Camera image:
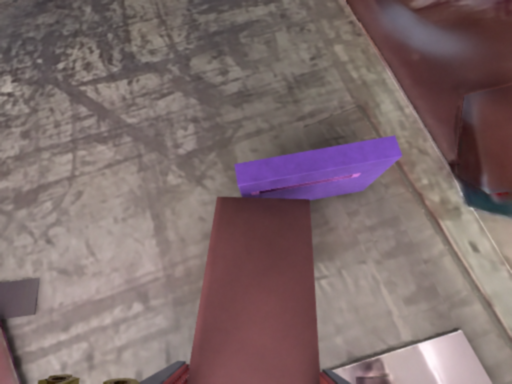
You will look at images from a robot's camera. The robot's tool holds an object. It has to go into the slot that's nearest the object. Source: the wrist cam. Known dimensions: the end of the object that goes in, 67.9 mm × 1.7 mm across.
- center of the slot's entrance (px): [305, 184]
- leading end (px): [263, 197]
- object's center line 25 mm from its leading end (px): [261, 228]
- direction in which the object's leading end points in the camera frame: [0.06, -0.84, 0.53]
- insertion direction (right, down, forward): [-0.17, -0.94, 0.30]
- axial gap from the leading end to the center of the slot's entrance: 6.7 mm
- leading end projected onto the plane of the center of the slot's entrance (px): [261, 189]
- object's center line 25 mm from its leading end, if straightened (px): [269, 231]
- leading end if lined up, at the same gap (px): [307, 192]
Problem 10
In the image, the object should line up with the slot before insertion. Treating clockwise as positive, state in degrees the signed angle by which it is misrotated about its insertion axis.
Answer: +2.7°
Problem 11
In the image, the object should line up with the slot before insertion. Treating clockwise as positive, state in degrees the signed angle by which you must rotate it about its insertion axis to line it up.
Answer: -2.7°
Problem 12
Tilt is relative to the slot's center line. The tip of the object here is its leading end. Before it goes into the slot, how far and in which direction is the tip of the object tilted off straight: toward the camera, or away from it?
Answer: 16.7° away from the camera
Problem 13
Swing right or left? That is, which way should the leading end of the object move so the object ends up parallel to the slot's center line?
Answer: left
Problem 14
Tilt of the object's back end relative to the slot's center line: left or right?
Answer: left
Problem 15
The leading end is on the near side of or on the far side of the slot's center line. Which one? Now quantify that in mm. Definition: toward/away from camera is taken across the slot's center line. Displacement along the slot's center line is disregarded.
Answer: Hard to tell from this view: somewhere between 19.0 mm to the near side and 7.0 mm to the near side. A closer look or another angle would help.
